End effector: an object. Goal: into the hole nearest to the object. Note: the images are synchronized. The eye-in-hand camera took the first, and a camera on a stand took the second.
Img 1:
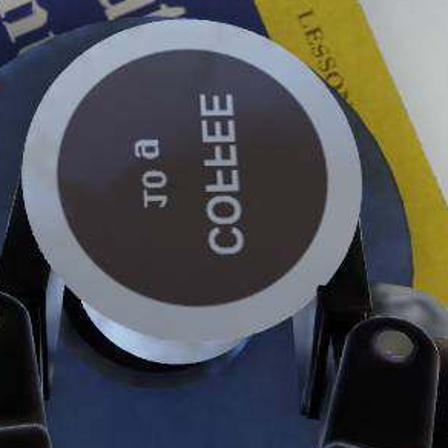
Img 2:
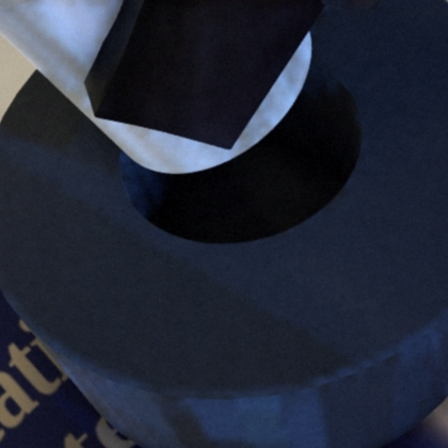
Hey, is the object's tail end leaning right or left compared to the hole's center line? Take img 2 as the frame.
Left

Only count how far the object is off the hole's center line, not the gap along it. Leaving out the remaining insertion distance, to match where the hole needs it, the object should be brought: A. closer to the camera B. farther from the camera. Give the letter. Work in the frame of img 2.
A

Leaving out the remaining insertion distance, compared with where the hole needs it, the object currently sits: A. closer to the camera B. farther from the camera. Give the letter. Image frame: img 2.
B
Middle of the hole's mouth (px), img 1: (155, 272)
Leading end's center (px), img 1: (175, 263)
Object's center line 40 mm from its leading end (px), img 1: (190, 189)
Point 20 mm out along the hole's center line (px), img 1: (153, 273)
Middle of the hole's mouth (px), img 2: (237, 141)
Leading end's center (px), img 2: (209, 83)
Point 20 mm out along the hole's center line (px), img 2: (218, 58)
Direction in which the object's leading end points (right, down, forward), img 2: [0.45, 0.40, 0.80]
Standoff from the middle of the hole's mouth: 12.0 mm
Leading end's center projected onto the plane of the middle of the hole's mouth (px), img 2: (221, 130)
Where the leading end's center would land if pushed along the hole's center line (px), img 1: (175, 263)
